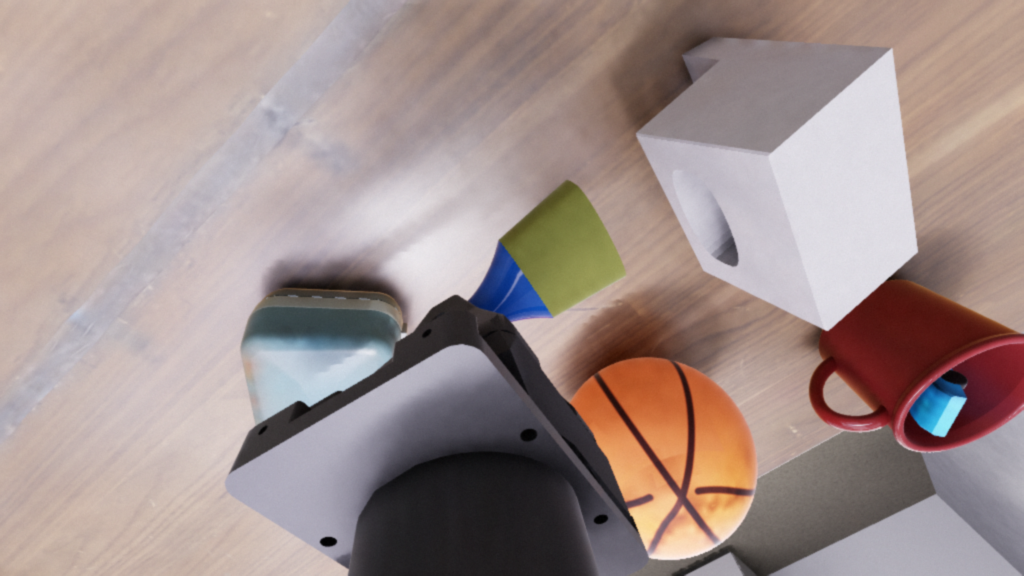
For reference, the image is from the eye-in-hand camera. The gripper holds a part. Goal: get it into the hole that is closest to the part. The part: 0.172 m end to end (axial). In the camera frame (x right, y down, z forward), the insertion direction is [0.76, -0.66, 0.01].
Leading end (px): (596, 230)
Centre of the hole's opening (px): (705, 220)
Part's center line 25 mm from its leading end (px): (551, 263)
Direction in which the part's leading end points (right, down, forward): [0.81, -0.59, 0.01]
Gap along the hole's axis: 36.9 mm
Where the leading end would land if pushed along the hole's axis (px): (659, 176)
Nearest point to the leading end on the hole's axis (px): (641, 276)

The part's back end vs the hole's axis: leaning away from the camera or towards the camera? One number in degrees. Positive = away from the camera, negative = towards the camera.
0.0

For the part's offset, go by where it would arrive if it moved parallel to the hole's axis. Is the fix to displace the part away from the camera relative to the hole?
No

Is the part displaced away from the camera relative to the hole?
Yes

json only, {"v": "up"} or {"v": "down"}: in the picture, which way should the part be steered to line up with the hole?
{"v": "down"}

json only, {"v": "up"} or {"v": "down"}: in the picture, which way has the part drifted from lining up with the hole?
{"v": "up"}
